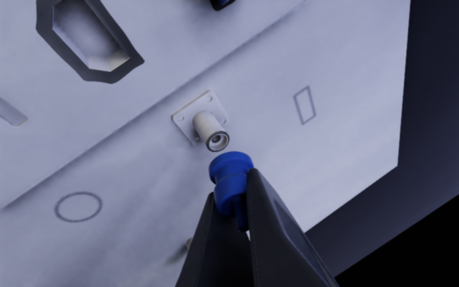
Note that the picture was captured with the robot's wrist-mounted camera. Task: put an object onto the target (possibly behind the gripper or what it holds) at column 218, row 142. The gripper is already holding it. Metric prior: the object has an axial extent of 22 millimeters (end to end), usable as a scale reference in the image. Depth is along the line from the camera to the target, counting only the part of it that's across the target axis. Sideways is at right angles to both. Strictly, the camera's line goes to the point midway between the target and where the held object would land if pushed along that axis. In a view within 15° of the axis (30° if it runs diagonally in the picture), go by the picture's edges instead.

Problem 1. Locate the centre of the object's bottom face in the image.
[230, 166]

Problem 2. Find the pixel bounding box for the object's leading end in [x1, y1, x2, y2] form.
[208, 150, 252, 180]

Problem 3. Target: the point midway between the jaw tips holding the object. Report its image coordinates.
[245, 193]

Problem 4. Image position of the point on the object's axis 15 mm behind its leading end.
[239, 206]

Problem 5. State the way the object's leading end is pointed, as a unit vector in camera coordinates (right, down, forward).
[-0.17, -0.68, 0.71]

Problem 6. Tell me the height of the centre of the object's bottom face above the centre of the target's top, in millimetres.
10.1

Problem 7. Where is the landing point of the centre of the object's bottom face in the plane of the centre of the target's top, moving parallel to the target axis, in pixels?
[217, 147]

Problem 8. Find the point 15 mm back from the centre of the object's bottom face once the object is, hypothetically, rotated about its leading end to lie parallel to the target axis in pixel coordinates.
[253, 199]

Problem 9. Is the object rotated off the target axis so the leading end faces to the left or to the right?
Right

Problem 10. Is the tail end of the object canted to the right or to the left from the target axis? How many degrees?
16° left

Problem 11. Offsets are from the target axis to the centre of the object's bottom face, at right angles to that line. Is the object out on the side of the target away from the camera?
Yes

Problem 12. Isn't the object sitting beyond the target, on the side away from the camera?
Yes
